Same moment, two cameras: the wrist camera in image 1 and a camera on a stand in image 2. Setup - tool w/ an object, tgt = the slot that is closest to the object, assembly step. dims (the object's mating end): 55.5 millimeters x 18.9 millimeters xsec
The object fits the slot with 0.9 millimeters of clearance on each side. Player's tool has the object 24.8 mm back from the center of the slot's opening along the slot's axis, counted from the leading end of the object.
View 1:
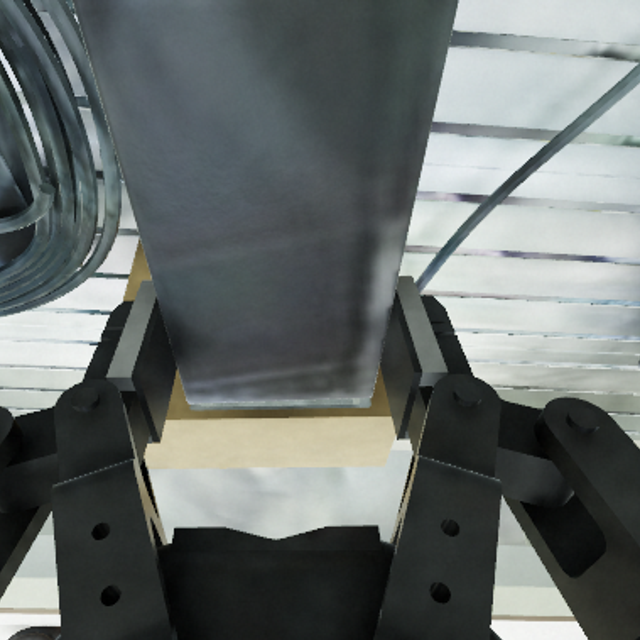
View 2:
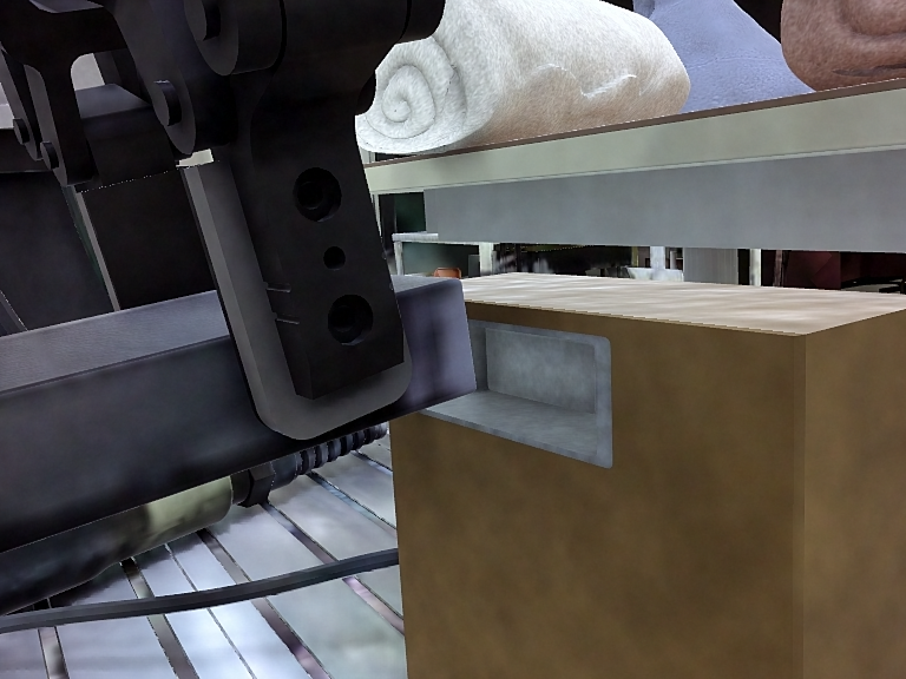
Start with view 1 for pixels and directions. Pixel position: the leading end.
[279, 377]
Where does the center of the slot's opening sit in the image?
[280, 381]
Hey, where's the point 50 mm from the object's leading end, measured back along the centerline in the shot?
[268, 236]
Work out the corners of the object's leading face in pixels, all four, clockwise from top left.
[194, 357], [365, 351], [373, 399], [187, 405]
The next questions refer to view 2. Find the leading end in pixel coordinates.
[380, 323]
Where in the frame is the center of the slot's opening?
[492, 379]
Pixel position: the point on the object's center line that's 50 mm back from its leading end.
[102, 401]
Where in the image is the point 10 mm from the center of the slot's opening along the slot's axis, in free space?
[453, 388]
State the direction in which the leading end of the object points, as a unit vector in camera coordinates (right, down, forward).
[0.79, -0.25, 0.57]
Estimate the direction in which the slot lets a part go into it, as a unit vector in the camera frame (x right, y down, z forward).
[0.80, -0.15, 0.58]
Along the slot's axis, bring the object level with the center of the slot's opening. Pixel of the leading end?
[485, 306]
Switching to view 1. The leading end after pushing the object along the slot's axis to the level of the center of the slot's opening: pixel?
[282, 416]
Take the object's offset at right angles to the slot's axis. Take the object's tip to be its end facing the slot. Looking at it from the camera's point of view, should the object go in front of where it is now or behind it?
behind
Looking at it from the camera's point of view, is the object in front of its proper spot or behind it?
front
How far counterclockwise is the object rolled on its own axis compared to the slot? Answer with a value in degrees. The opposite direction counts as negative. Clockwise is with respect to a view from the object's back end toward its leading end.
1
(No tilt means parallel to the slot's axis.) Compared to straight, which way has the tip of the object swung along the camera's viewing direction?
Toward the camera
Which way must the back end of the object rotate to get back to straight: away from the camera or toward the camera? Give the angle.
Toward the camera, 6°
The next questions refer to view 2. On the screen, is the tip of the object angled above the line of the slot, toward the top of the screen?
Yes
